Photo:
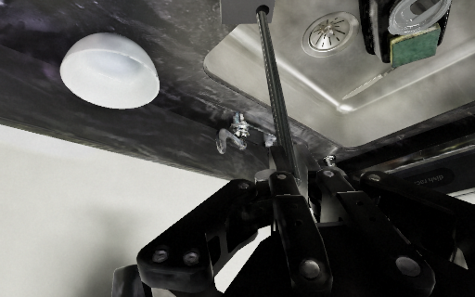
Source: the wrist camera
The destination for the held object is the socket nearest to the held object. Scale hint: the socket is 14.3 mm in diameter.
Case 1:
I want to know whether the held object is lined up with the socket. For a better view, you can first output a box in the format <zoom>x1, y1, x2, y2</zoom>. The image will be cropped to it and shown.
<zoom>210, 0, 310, 100</zoom>
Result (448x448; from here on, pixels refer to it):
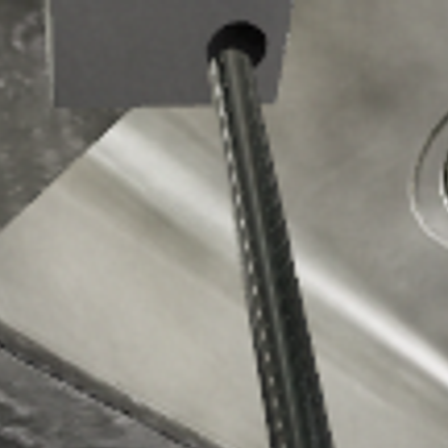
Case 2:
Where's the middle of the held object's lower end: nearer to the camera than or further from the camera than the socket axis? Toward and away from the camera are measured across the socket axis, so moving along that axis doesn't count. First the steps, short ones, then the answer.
Leading end at (230, 71), socket at (236, 49)
Gap along the axis ≈ 3.9 mm
Pushed straight in, it lands at (228, 59)
Its miss has a component of 8.0 px further from the camera
Scale that way ≈ 3.63 px/mm
Offset = 8.0 / 3.63 = 2.2 mm
=> further
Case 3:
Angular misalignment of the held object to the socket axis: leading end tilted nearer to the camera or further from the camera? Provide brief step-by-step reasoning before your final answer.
If it were straight, the held object would be seen about 39° from end-on
It's seen about 25° from end-on
Its tail end leans 39 - 25 = 14° nearer to the camera, so its leading end points further from the camera
=> further
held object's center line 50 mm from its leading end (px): (250, 177)
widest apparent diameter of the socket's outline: 63 px
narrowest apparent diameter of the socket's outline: 52 px
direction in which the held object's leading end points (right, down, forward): [-0.03, -0.75, 0.66]
